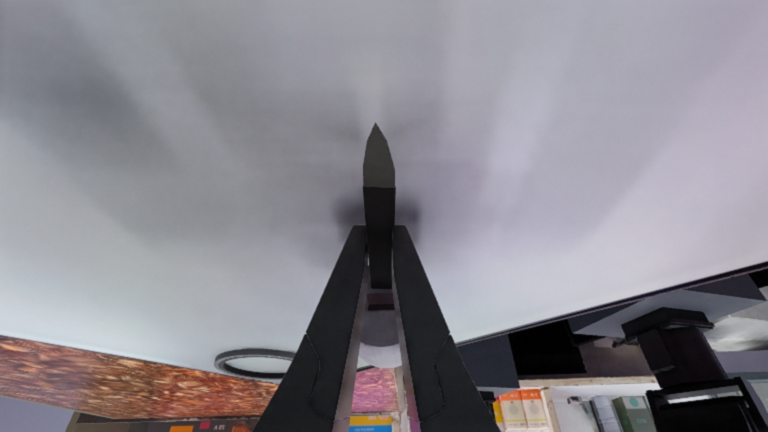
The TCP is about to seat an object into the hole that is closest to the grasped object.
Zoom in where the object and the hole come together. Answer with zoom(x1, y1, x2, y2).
zoom(330, 240, 430, 340)
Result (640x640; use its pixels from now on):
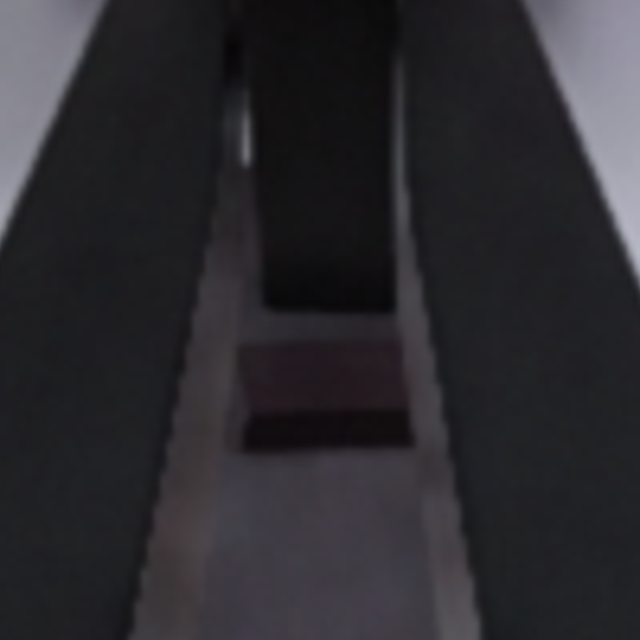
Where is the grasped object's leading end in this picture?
[330, 303]
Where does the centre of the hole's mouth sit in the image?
[334, 394]
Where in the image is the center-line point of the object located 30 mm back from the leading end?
[325, 50]
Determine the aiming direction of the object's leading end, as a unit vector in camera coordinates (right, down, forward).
[0.00, 0.59, 0.81]
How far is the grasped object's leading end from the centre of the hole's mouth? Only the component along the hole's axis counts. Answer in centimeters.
0.4 cm
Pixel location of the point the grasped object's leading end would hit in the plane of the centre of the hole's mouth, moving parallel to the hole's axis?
[334, 329]
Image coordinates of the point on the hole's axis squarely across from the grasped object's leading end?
[330, 369]
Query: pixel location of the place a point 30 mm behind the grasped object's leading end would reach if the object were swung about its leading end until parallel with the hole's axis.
[286, 45]
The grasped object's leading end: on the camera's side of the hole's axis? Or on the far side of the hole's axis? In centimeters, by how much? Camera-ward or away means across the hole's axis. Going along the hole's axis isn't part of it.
Far side, 0.4 cm
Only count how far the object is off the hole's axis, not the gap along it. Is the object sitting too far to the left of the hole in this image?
No
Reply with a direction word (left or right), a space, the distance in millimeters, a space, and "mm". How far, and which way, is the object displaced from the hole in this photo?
right 1 mm
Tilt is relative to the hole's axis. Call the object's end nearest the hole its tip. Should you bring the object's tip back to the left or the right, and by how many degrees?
The right, 4°
